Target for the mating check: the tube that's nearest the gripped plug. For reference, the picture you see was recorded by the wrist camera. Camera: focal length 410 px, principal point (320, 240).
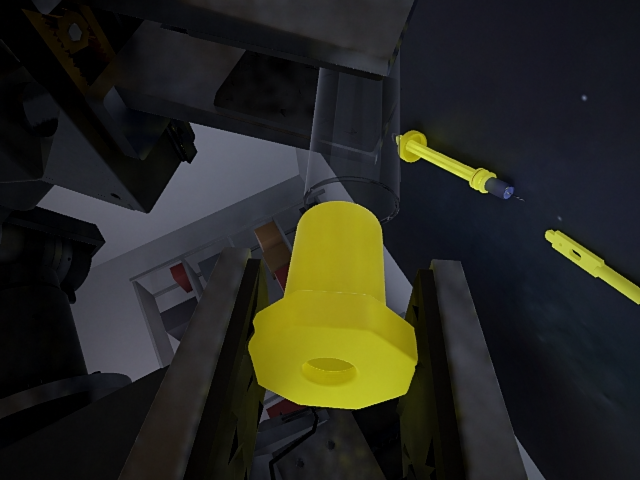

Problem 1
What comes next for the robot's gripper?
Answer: Swing the gripped plug's rear end 19° away from the viewer, pivoting on its leading end. Shift the gripped plug 1.9 mm to the right. Then push it straight in.
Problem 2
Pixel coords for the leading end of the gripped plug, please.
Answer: (339, 232)
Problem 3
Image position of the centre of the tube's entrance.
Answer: (351, 206)
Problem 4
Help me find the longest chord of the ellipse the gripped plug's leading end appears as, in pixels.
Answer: 85
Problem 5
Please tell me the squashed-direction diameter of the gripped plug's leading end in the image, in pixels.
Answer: 61
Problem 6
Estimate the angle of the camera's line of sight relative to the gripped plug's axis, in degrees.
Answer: 44
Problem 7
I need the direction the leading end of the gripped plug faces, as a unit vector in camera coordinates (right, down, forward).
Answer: [0.08, -0.70, 0.71]
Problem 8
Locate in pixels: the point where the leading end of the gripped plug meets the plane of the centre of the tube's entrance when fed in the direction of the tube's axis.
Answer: (341, 206)
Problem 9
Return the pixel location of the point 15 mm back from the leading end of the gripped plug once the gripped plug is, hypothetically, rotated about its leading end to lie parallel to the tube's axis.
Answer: (333, 309)
